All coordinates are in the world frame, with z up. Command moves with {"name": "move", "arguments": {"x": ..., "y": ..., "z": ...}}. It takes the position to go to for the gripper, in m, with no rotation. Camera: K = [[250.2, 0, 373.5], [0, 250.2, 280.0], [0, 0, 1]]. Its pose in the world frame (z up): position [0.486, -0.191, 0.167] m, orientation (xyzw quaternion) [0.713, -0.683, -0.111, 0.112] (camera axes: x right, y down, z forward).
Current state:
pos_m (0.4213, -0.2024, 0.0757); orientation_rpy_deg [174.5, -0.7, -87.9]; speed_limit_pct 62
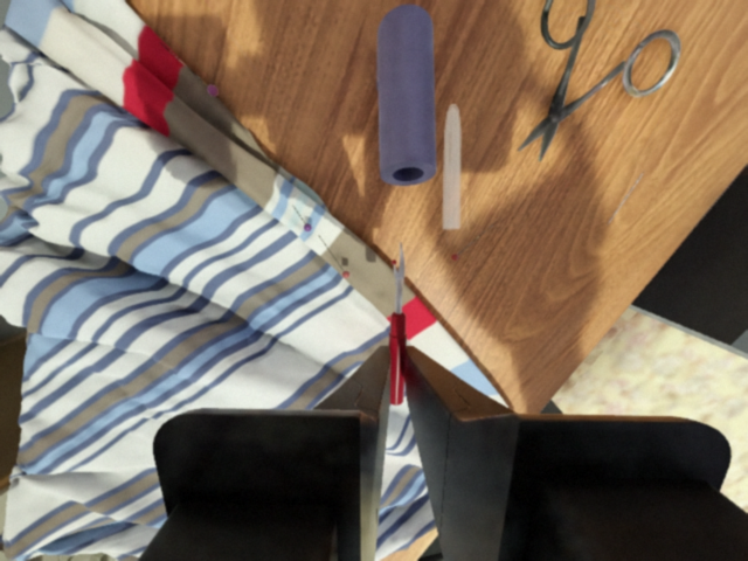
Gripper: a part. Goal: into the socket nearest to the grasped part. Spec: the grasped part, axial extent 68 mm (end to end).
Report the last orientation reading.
[174.5, -0.7, -87.9]

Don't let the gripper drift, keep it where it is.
{"name": "move", "arguments": {"x": 0.4213, "y": -0.2024, "z": 0.0757}}

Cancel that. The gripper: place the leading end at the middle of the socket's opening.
{"name": "move", "arguments": {"x": 0.4451, "y": -0.2041, "z": 0.0659}}
